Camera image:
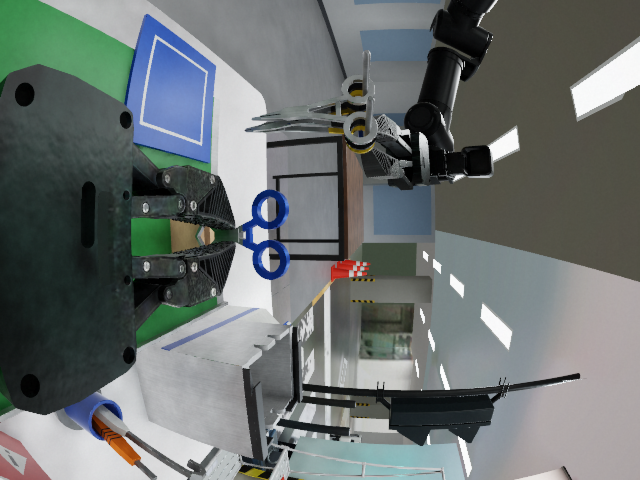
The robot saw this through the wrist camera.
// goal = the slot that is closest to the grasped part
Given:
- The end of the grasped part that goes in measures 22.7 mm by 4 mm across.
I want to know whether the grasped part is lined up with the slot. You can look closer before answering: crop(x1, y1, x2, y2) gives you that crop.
crop(150, 190, 290, 330)
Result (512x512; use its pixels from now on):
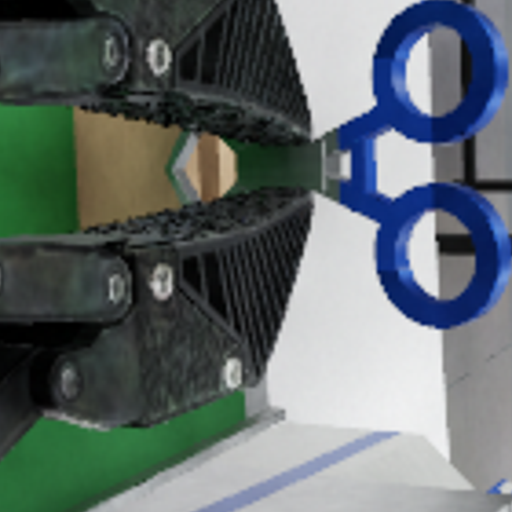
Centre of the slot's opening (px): (208, 157)
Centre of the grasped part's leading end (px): (170, 169)
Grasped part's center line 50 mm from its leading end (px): (355, 165)
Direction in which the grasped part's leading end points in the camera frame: [-0.94, 0.01, 0.33]
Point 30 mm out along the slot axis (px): (316, 154)
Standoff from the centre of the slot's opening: 2.7 mm
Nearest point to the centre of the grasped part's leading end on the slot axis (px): (218, 157)
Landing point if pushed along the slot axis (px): (161, 169)
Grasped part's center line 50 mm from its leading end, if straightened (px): (369, 165)

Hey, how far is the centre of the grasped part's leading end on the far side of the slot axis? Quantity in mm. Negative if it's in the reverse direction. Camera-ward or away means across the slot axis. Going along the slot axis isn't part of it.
-18.6

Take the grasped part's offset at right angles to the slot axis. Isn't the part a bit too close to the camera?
Yes

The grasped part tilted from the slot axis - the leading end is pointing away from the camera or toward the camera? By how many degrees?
Away, 6 degrees

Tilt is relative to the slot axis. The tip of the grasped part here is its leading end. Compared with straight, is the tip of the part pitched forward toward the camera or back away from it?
The tip is pitched back away from the camera.
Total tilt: 6 degrees
